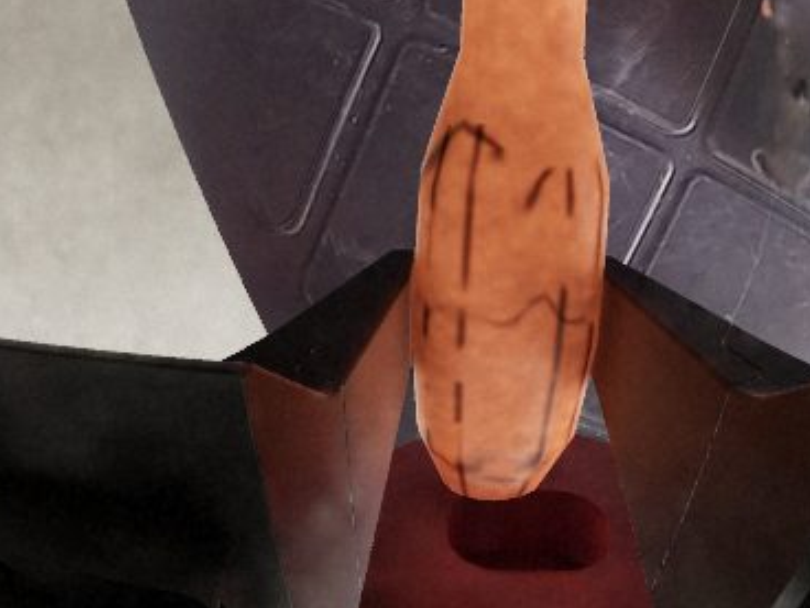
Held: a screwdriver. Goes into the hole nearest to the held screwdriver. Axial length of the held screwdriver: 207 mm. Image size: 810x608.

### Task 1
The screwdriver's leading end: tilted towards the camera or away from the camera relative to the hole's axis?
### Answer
away
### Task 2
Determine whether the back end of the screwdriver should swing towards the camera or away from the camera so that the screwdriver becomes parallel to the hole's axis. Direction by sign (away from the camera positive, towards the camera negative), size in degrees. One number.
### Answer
10
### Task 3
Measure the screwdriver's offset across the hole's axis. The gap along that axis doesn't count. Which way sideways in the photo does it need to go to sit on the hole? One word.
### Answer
right
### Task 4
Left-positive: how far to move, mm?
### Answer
-8.9 mm
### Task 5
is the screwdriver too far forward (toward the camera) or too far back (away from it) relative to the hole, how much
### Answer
too far back, 8.2 mm
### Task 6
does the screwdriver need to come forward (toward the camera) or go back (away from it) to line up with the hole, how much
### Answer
forward, 8.2 mm
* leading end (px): [489, 482]
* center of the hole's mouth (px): [529, 527]
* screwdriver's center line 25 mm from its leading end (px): [499, 386]
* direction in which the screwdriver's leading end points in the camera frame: [-0.01, 0.91, 0.42]
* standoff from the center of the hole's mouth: 4.0 mm
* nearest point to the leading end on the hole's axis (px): [531, 511]
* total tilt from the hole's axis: 10°
